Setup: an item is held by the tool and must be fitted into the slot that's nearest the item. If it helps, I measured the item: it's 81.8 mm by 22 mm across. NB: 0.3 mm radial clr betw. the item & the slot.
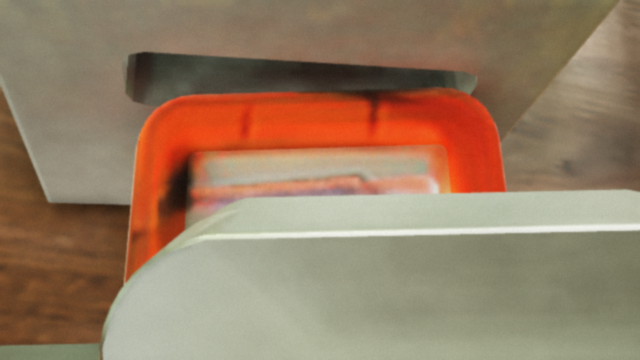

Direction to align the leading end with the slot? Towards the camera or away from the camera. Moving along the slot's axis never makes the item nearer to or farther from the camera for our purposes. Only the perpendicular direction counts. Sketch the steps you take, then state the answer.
Leading end at (316, 106), slot at (302, 88)
Gap along the axis ≈ 2.9 mm
Pushed straight in, it lands at (316, 95)
Its miss has a component of 7.3 px away from the camera
Scale that way ≈ 2.2 px/mm
Offset = 7.3 / 2.2 = 3.3 mm
Answer: Towards
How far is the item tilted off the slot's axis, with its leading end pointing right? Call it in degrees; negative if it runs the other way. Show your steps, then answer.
Leading end at (316, 106)
20 mm back along its center line: (318, 182)
If it were straight, that would be at (320, 181)
The difference has a component of 1.7 px left
At about 4.38 px/mm, that's 1.7 / 4.38 = 0.4 mm
Its rear end leans asin(0.4 / 20) = 1° that way, so its leading end points right
Answer: 1
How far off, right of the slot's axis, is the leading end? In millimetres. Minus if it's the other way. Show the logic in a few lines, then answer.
Leading end at (316, 106), slot at (302, 88)
Gap along the axis ≈ 2.9 mm
Pushed straight in, it lands at (316, 95)
Its miss has a component of 13.1 px right
Scale that way ≈ 4.18 px/mm
Offset = 13.1 / 4.18 = 3.1 mm
Answer: 3.1
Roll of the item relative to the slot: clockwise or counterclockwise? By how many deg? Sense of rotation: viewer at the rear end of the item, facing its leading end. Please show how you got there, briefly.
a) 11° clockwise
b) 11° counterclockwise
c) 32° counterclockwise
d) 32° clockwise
Across its leading end, its midline runs from (175, 110) to (458, 101)
Matched to the slot, that would run from (172, 96) to (451, 115)
So it's rolled about 11° counterclockwise
Answer: b
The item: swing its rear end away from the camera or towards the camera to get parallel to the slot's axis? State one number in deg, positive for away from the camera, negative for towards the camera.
-1
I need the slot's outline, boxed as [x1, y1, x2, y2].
[119, 50, 485, 120]
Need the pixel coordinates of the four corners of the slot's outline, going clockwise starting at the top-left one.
(119, 50), (485, 72), (452, 120), (126, 104)
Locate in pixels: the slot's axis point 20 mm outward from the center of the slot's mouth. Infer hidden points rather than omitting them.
(305, 164)
